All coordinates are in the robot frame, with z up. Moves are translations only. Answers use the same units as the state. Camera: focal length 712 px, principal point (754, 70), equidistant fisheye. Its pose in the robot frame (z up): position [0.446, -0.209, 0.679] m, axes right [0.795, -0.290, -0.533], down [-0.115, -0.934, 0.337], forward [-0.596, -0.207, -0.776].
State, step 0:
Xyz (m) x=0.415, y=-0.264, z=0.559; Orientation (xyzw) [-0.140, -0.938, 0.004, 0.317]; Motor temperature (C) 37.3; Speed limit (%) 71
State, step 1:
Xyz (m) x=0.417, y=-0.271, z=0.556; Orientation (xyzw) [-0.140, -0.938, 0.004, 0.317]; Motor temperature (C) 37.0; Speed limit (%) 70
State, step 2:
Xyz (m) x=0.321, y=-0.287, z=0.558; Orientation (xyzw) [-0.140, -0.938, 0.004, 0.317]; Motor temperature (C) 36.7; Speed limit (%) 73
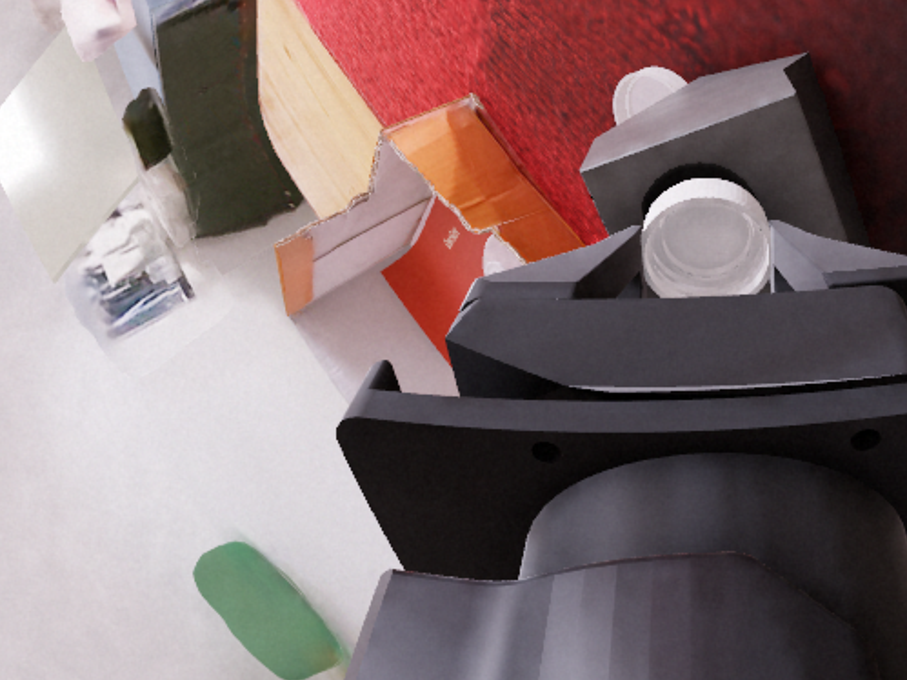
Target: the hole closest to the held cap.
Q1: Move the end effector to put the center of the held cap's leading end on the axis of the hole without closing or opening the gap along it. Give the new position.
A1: x=0.319, y=-0.289, z=0.559
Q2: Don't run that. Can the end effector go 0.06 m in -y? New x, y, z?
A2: x=0.321, y=-0.347, z=0.558
